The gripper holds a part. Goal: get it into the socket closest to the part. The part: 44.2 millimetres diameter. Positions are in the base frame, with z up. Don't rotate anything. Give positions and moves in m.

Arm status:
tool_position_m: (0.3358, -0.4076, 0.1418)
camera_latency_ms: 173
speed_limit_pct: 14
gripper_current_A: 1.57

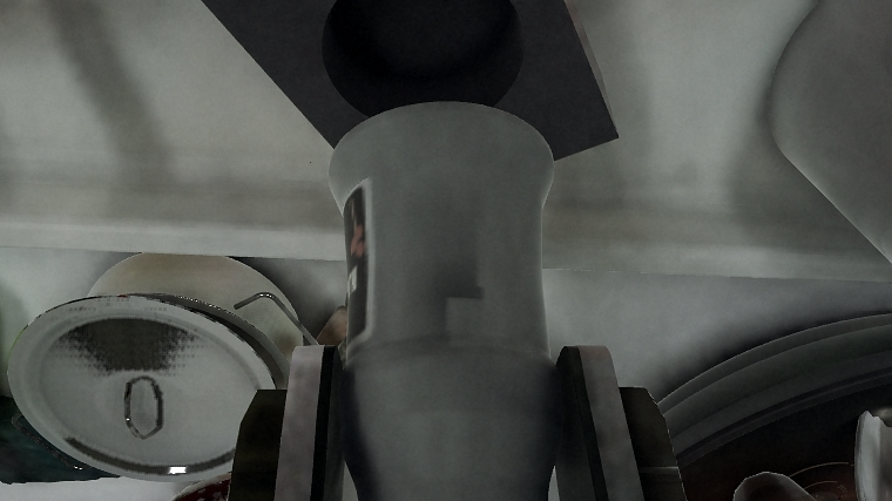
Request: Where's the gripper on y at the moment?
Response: -0.4076
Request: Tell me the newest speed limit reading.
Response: 14%
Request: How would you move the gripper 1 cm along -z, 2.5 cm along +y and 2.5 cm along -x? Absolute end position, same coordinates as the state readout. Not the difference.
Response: (0.3108, -0.3826, 0.1318)
